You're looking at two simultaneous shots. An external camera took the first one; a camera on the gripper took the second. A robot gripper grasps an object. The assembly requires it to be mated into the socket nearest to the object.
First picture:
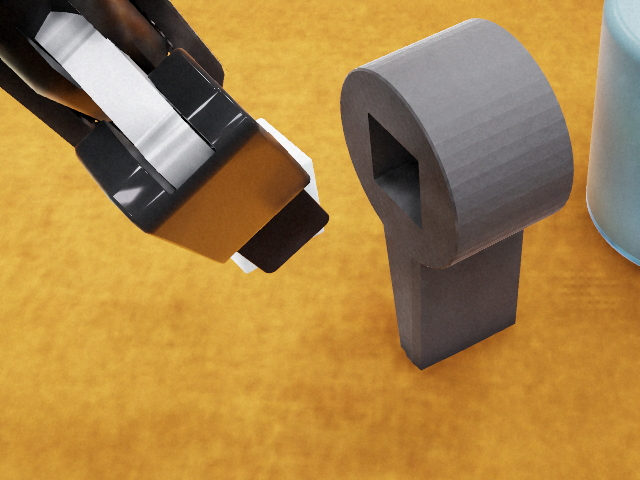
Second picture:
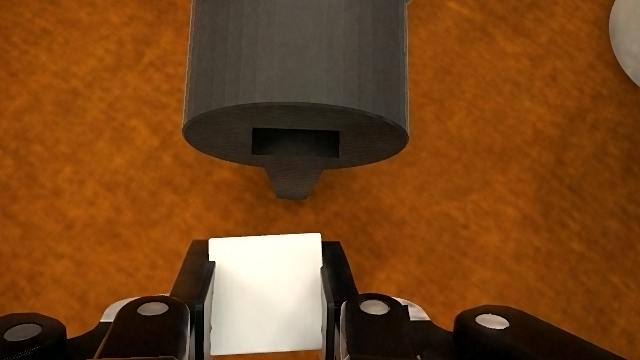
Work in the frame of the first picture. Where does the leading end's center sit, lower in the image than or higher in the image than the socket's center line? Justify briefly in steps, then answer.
Leading end at [293, 174], socket at [394, 171]
Gap along the axis ≈ 27.0 mm
Pushed straight in, it lands at [381, 134]
Its miss has a component of 39.3 px up in the image
Scale that way ≈ 3.73 px/mm
Offset = 39.3 / 3.73 = 10.5 mm
Answer: Higher
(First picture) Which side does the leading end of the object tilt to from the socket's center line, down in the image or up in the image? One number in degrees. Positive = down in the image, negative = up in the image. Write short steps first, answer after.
Leading end at [293, 174]
10 mm back along its center line: [261, 191]
If it were straight, that would be at [259, 189]
The difference has a component of 2.1 px down in the image
At about 3.88 px/mm, that's 2.1 / 3.88 = 0.5 mm
Its rear end leans asin(0.5 / 10) = 3° that way, so its leading end points up in the image
Answer: -3
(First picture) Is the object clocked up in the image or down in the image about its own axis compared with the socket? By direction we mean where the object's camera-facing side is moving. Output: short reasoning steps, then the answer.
Across its leading end, its midline runs from [286, 137] to [300, 209]
Matched to the socket, that would run from [287, 138] to [298, 207]
So it's rolled about 3° up in the image
Answer: Up
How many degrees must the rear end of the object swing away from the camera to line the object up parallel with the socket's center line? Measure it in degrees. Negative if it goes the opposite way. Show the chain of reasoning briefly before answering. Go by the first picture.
Leading end at [293, 174]
10 mm back along its center line: [261, 191]
If it were straight, that would be at [259, 189]
The difference has a component of 0.5 px closer to the camera
At about 1.03 px/mm, that's 0.5 / 1.03 = 0.5 mm
Its rear end leans asin(0.5 / 10) = 3° that way, so its leading end points farther from the camera
Answer: +3
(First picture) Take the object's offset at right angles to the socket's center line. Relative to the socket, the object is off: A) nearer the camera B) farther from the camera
A
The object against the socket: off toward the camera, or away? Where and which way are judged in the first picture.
toward the camera
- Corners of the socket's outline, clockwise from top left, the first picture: [367, 111], [418, 160], [422, 230], [373, 180]
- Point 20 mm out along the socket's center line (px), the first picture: [331, 201]
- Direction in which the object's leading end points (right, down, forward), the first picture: [0.82, -0.46, 0.34]
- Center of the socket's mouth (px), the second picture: [296, 143]
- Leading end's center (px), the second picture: [269, 241]
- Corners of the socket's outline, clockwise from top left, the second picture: [245, 127], [348, 131], [339, 157], [251, 154]
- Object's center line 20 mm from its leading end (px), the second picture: [272, 328]
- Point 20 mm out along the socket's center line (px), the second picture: [294, 218]
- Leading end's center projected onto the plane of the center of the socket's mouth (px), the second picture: [273, 132]
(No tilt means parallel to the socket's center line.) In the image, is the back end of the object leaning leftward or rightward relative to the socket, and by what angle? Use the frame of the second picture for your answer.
Rightward, 4°
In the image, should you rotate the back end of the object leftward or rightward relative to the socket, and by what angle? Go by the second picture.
Leftward, 4°
